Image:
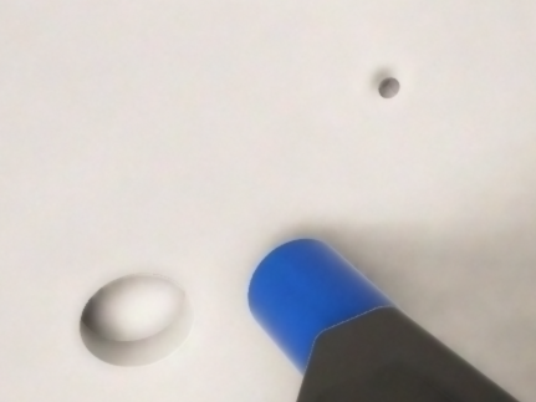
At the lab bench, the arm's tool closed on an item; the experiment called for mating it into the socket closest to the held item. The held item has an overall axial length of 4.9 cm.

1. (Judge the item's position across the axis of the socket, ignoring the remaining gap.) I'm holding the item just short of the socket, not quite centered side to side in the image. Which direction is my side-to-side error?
Rightward.
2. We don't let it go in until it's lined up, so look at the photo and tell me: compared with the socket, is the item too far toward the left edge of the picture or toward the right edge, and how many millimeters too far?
Toward the right edge, 23.9 mm
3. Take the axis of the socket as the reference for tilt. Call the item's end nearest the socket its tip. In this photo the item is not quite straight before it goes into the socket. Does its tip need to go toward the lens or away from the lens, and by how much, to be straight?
Toward the lens, 5°
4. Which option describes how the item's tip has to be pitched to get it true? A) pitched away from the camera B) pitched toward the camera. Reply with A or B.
B
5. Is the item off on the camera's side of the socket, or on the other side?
the camera's side
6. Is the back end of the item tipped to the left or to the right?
right
